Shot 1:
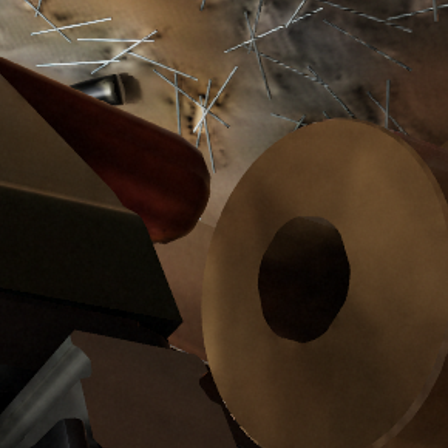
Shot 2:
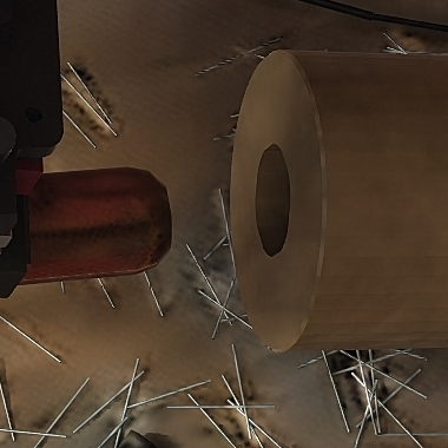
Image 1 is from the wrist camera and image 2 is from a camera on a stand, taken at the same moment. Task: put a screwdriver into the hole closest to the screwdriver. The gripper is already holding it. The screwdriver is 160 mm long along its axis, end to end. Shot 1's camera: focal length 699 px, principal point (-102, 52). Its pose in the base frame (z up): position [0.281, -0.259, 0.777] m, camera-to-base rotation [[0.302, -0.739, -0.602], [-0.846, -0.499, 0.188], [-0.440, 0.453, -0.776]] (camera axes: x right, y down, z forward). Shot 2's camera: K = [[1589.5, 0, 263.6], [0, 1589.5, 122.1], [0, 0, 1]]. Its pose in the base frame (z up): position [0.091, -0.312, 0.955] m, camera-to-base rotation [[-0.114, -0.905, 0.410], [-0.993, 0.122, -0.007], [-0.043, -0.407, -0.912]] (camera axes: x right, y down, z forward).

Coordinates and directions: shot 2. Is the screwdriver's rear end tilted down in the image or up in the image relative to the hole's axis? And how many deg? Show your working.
Leading end at (172, 217)
20 mm back along its center line: (67, 226)
If it were straight, that would be at (69, 217)
The difference has a component of 9.1 px down in the image
At about 5.3 px/mm, that's 9.1 / 5.3 = 1.7 mm
Its rear end leans asin(1.7 / 20) = 5° that way, so its leading end points up in the image
=> 5° down

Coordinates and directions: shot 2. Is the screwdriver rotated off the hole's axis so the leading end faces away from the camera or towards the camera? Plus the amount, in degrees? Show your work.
Leading end at (172, 217)
20 mm back along its center line: (67, 226)
If it were straight, that would be at (69, 217)
The difference has a component of 3.0 px away from the camera
At about 1.0 px/mm, that's 3.0 / 1.0 = 3.0 mm
Its rear end leans asin(3.0 / 20) = 9° that way, so its leading end points towards the camera
=> 9° towards

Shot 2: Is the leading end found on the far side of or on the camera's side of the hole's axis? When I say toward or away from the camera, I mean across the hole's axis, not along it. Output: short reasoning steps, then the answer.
Shot 2: leading end at (172, 217), hole at (272, 200)
Shot 1: leading end at (196, 205), hole at (300, 277)
Let g be the gap along the axis, d the offset away from shot 2's camera, and s the offset downward in shot 2
s ≈ 3.3 mm
In shot 2 it looks 19.2 mm out along the axis: 0.95 g + 0.31 d = 19.2
In shot 1 it looks -6.2 mm across the axis (down is positive): -0.92 d + 0.4 s = -6.2
Solving: g = 17.5 mm, d = 8.2 mm
=> Far side

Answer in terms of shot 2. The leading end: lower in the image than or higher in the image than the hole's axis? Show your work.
Leading end at (172, 217), hole at (272, 200)
Gap along the axis ≈ 17.5 mm
Pushed straight in, it lands at (259, 217)
Its miss has a component of 17.0 px down in the image
Scale that way ≈ 5.19 px/mm
Offset = 17.0 / 5.19 = 3.3 mm
=> Lower
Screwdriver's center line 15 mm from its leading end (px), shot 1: (118, 170)
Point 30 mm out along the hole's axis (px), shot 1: (139, 223)
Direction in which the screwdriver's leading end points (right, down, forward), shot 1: [0.91, 0.40, -0.08]
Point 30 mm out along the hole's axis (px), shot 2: (118, 199)
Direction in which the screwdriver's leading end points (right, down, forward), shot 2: [0.98, -0.08, 0.16]
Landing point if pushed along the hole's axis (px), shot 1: (284, 235)
